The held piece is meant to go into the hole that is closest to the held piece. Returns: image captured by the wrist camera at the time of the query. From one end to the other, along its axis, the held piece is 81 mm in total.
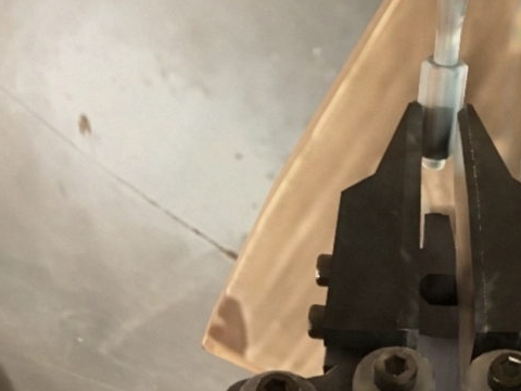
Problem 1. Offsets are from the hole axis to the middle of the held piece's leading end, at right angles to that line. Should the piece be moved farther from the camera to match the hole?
No
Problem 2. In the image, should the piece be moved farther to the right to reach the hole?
Yes
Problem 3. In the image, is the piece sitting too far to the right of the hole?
No
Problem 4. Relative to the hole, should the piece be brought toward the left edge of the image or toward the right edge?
It should be brought toward the right edge.
